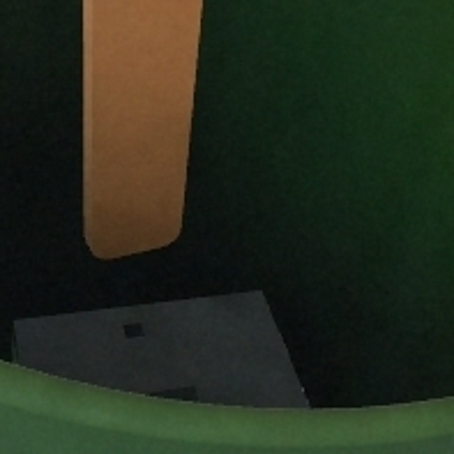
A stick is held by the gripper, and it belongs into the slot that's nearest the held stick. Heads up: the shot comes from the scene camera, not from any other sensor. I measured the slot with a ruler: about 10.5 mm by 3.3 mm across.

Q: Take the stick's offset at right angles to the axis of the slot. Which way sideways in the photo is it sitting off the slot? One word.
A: left

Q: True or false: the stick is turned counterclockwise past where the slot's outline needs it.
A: True

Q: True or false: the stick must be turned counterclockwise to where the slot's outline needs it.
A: False
